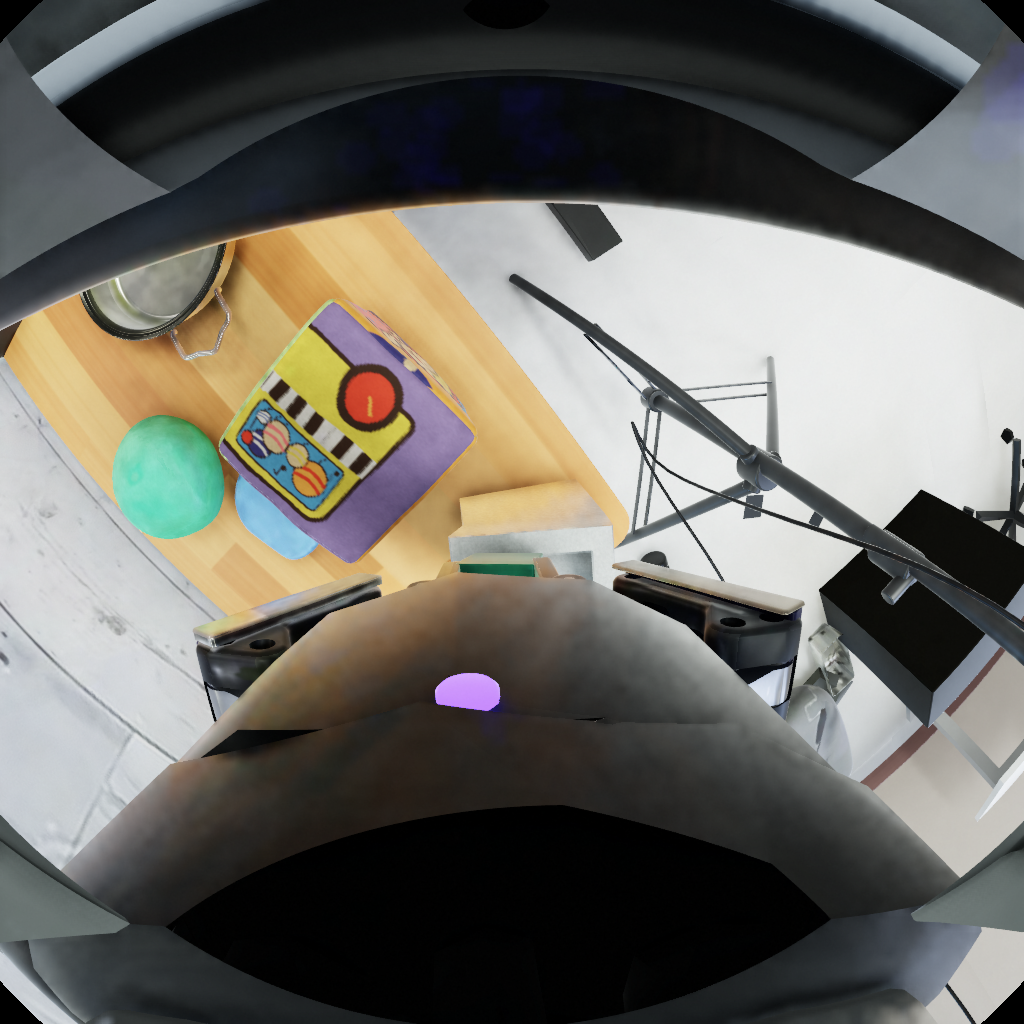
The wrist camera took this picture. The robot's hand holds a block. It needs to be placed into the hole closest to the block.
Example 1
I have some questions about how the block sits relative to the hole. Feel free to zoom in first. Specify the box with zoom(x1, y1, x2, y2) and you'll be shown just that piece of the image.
zoom(360, 480, 620, 740)
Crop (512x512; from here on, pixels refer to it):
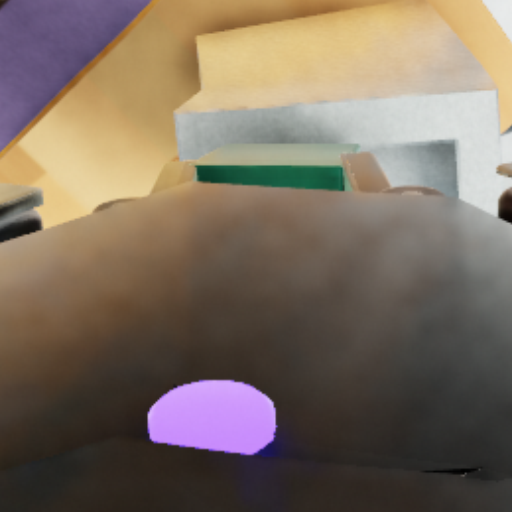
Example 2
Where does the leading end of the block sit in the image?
(293, 209)
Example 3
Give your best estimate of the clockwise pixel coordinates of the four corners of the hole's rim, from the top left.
(317, 149), (459, 138), (466, 270), (329, 279)
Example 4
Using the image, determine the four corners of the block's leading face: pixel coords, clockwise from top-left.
(224, 143), (361, 143), (363, 275), (229, 271)
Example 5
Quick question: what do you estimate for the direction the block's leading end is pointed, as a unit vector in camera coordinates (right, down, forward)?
[0.17, -0.07, 0.98]
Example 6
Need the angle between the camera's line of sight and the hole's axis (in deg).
16°
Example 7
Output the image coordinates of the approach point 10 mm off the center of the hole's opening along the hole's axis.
(393, 224)
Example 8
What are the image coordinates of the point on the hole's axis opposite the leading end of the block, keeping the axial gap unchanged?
(393, 217)
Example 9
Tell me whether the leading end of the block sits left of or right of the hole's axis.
left
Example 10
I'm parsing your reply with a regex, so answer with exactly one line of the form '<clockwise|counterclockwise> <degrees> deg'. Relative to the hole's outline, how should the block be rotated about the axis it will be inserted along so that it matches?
counterclockwise 3 deg
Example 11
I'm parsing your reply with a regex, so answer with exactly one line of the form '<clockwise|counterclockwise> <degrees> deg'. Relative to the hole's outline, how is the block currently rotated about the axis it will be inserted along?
clockwise 3 deg
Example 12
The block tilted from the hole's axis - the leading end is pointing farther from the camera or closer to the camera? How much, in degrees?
farther, 3°
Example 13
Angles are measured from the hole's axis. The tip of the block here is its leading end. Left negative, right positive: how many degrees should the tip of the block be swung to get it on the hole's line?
-5°
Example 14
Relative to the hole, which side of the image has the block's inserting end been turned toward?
Right
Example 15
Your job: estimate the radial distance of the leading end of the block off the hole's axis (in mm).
21.5 mm
